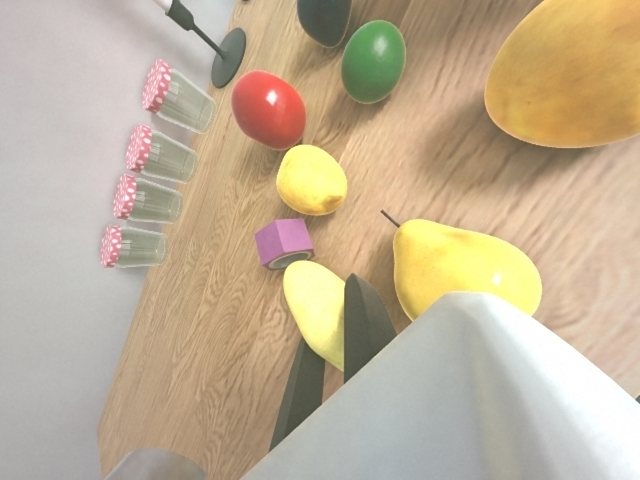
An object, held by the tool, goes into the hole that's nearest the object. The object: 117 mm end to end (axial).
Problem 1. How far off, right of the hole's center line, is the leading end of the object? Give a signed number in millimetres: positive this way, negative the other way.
-1.2
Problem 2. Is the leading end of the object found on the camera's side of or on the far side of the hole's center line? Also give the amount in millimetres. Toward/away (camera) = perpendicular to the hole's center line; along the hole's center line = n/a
Hard to tell from this view: probably between 13.0 mm to the camera's side and 2.0 mm to the far side. A closer look or another angle would help.
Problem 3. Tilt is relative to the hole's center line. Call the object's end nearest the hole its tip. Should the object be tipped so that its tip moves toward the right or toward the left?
Its tip should move toward the right.
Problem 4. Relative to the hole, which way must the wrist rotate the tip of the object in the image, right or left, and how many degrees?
Right, 22 degrees
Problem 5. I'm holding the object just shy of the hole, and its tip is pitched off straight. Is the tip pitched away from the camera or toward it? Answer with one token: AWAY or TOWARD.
AWAY
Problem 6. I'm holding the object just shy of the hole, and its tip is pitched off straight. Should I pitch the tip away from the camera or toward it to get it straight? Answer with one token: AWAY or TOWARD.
TOWARD
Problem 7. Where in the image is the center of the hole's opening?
(290, 260)
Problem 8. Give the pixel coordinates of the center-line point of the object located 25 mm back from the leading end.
(306, 284)
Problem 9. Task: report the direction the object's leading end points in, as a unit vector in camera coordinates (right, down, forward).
[-0.65, -0.65, 0.39]
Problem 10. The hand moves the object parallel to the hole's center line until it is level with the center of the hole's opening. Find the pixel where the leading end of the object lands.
(289, 259)
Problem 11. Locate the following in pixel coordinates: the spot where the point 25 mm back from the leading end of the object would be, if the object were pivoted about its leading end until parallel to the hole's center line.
(297, 290)
